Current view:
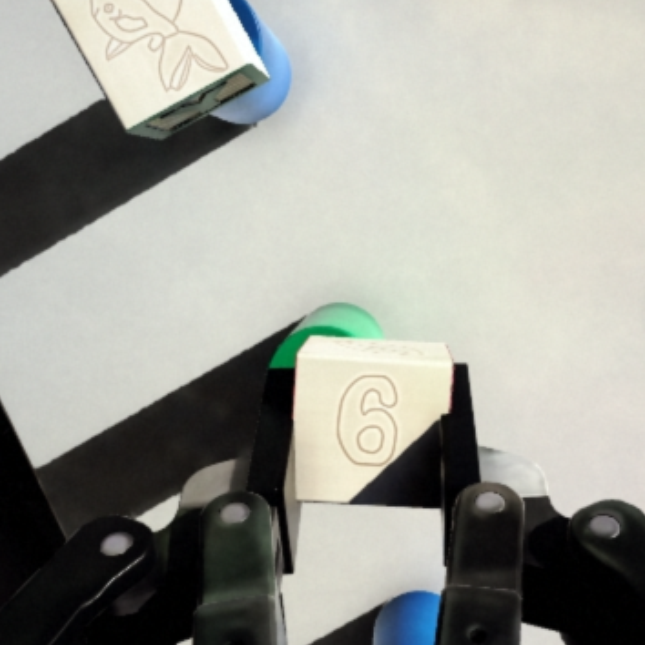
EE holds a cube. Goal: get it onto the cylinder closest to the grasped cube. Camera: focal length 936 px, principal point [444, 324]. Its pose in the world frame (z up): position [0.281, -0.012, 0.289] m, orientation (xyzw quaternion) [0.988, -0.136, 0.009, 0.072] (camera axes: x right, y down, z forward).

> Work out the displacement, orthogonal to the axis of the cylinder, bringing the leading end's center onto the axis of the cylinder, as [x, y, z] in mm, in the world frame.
[-13.1, 3.6, 0.0]
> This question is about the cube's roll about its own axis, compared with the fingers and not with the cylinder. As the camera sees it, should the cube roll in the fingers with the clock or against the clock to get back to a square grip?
against the clock
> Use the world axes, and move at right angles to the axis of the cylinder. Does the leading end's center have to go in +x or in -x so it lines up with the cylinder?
-x
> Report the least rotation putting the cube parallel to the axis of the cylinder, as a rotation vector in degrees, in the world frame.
[1, -1, 0]
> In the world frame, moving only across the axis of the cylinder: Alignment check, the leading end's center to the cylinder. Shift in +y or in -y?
+y
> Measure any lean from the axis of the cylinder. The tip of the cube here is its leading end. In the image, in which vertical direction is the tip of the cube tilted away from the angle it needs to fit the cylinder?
Down
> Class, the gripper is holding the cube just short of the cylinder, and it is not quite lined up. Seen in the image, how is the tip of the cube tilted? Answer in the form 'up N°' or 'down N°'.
down 1.7°
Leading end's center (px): [373, 403]
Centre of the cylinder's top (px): [322, 384]
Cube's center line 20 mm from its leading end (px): [371, 422]
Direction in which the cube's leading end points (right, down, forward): [-0.05, -0.11, 0.99]
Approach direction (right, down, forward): [-0.04, -0.14, 0.99]
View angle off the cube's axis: 11.2°
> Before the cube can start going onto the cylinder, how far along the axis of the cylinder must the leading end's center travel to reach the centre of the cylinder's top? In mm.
Can't tell exactly when looking along the axis: probably 19 to 44 mm. A look from the side would settle it.
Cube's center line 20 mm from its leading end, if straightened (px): [370, 425]
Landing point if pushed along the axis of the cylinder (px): [377, 383]
